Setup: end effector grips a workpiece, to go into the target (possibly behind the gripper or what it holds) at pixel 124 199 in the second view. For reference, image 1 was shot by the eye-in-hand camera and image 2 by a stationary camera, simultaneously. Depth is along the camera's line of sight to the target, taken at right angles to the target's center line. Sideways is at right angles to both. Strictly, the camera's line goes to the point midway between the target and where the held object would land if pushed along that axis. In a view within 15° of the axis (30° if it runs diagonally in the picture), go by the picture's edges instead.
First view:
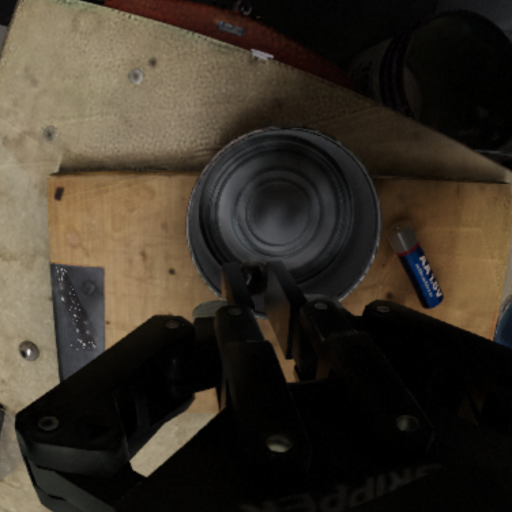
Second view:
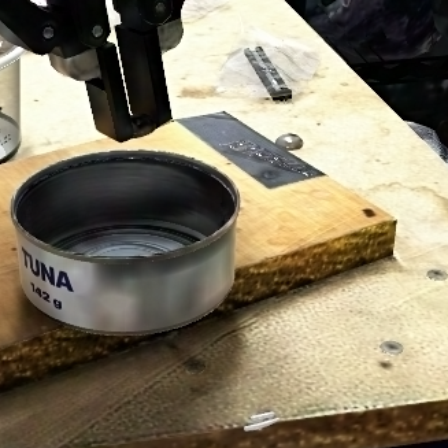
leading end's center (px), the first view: x=251, y=277
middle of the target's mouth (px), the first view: x=286, y=227
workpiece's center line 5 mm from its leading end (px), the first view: x=253, y=282
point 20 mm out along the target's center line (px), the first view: x=293, y=238
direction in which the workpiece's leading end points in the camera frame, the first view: [-0.03, -0.25, 0.97]
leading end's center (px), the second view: x=137, y=130
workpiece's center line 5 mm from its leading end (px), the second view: x=135, y=118
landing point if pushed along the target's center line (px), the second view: x=138, y=173
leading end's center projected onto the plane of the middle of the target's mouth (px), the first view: x=249, y=264
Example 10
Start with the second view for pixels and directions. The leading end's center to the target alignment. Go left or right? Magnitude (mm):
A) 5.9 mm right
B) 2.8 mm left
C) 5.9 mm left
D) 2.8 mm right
C
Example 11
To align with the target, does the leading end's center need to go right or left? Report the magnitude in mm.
left, 5.9 mm
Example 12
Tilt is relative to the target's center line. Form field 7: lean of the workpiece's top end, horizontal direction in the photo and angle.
Left, 7°
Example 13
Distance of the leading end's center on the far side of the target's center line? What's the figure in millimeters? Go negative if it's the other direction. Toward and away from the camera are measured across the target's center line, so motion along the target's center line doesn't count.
21.9
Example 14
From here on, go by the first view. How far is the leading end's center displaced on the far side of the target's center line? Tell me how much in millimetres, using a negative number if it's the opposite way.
9.7
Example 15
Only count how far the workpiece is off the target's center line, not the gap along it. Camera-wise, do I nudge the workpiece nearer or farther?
nearer
